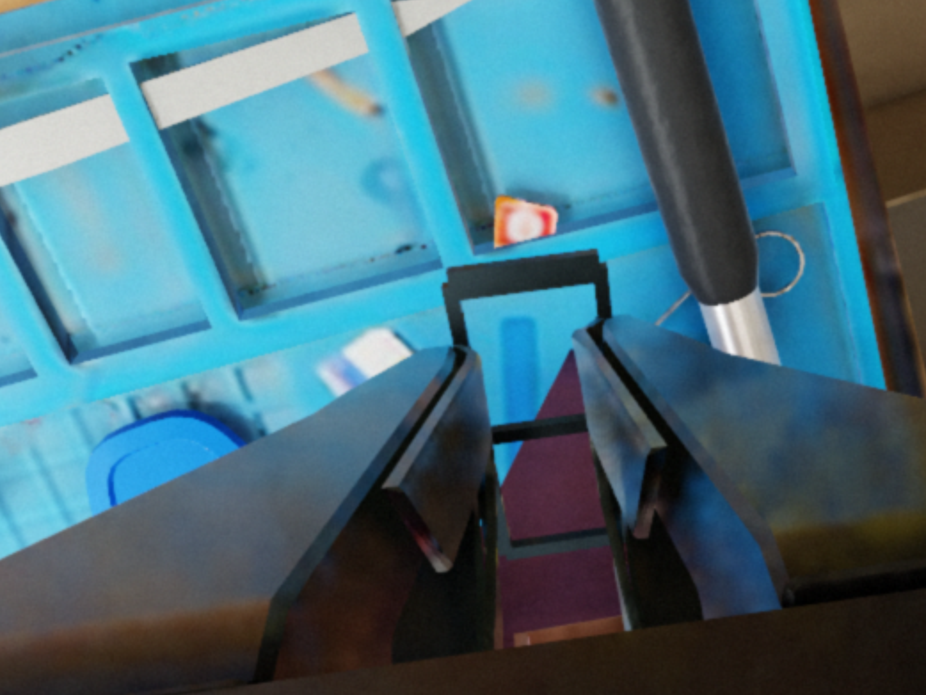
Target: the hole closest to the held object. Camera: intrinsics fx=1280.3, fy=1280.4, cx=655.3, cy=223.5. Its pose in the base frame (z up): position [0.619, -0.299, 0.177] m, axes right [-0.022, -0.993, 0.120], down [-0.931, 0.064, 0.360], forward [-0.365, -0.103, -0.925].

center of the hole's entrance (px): (605, 627)
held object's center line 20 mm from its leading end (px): (542, 379)
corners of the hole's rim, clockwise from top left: (527, 632), (680, 606), (683, 622), (528, 648)
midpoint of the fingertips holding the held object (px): (543, 404)
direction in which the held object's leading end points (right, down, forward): [0.10, 0.93, 0.37]
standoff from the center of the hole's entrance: 8.1 mm
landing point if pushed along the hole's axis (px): (577, 610)

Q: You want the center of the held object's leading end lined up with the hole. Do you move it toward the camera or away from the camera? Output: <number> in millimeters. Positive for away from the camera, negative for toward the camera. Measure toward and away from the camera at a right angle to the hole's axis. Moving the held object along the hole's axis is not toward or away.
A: -3.7

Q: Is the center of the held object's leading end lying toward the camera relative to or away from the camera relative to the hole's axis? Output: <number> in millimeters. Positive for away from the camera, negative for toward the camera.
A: 3.7

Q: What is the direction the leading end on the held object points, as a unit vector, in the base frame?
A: [-1.00, -0.08, 0.01]

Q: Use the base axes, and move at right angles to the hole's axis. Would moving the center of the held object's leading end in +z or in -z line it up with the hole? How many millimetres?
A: 3.6 mm +z

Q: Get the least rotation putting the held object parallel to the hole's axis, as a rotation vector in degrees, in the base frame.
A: [0, 0, 1]

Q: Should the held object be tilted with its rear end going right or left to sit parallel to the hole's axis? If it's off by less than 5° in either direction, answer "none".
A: none

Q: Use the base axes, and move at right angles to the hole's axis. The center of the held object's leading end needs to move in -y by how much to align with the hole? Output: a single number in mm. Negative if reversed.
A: 2.7

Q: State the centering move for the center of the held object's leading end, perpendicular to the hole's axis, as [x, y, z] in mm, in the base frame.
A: [0.2, -2.7, 3.6]

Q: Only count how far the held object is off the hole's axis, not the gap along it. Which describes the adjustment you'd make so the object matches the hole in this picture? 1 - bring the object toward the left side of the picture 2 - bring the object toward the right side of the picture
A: 2

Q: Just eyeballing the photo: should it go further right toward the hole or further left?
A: It should go further right.
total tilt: 1°
